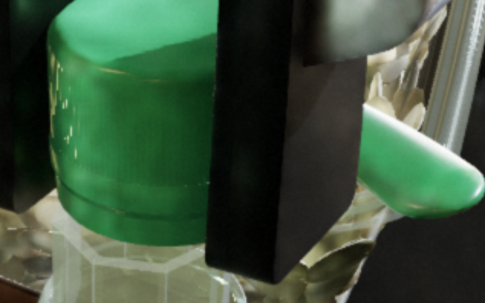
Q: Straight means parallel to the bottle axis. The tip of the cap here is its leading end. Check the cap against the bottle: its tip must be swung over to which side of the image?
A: Left
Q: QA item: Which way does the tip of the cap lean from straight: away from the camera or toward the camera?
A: The tip leans 8.0° toward the camera.
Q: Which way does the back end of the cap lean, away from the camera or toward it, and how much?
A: Away from the camera, 8.0 degrees.
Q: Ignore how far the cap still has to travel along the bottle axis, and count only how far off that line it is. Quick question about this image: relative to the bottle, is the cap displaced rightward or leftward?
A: It's displaced rightward.
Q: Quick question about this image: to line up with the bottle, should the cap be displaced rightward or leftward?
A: It should be displaced leftward.
